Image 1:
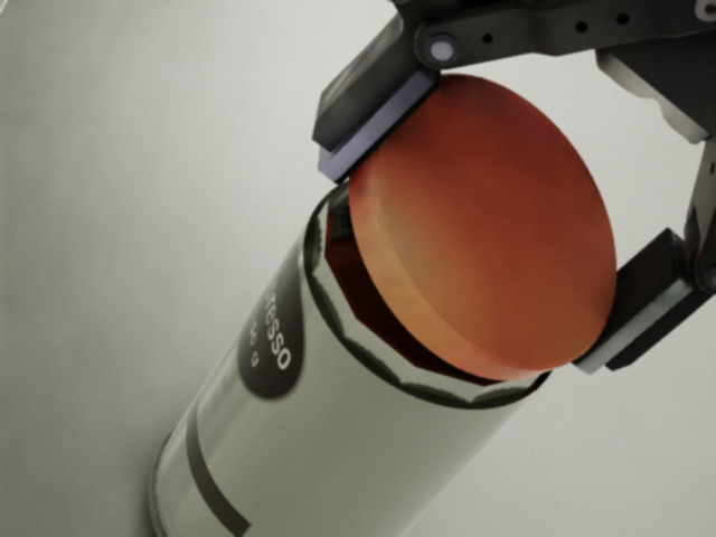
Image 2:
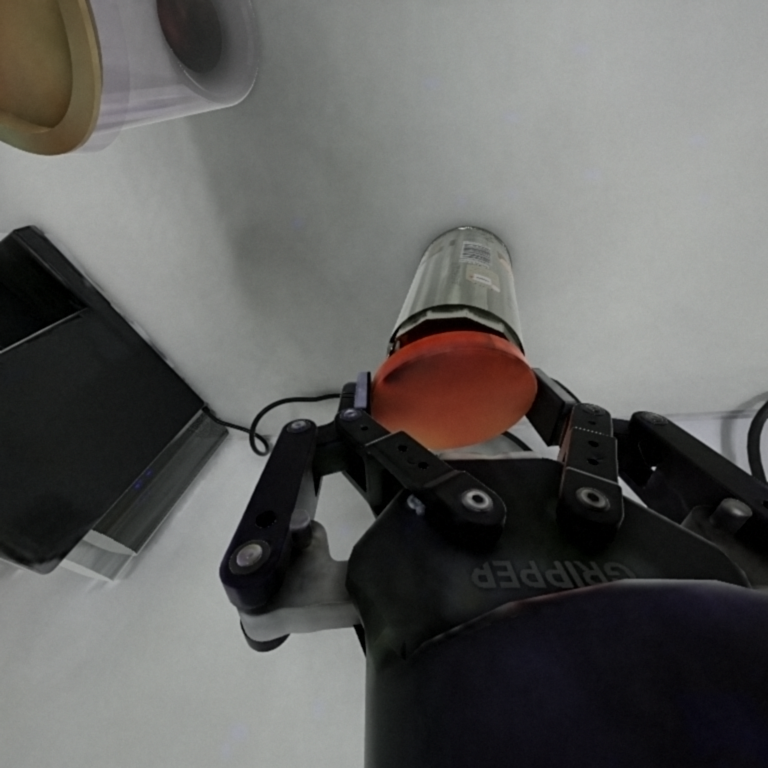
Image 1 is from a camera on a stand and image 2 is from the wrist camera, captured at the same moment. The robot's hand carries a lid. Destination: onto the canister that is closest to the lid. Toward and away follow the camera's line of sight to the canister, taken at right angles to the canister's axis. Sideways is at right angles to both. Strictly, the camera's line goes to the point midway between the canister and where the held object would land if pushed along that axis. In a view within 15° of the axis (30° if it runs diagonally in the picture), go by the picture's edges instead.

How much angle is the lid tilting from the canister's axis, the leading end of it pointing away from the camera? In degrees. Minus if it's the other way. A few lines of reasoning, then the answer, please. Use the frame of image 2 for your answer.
If it were straight, the lid would be seen about 43° from end-on
It's seen about 51° from end-on
Its tail end leans 51 - 43 = 8° farther from the camera, so its leading end points closer to the camera
Answer: -8
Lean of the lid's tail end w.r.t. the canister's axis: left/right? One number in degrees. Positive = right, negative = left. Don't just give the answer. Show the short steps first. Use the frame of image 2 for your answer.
Leading end at [447, 392]
10 mm back along its center line: [451, 408]
If it were straight, that would be at [445, 406]
The difference has a component of 5.7 px right
At about 2.19 px/mm, that's 5.7 / 2.19 = 2.6 mm
Its tail end leans asin(2.6 / 10) = 15° that way, so its leading end points left
Answer: +15
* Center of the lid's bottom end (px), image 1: [474, 232]
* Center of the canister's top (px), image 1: [451, 266]
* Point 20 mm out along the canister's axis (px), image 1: [487, 218]
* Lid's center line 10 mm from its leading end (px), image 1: [501, 217]
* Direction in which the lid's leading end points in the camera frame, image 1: [-0.59, 0.35, 0.73]
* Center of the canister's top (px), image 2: [450, 375]
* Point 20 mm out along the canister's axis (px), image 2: [447, 402]
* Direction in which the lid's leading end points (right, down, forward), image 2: [-0.03, -0.75, 0.66]
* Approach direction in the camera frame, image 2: [0.23, -0.65, 0.72]
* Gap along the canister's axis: 13.6 mm
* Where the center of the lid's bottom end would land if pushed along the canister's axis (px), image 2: [450, 374]
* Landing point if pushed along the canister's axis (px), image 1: [450, 264]
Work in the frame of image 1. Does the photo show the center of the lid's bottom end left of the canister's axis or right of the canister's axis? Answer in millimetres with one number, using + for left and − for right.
+0.5
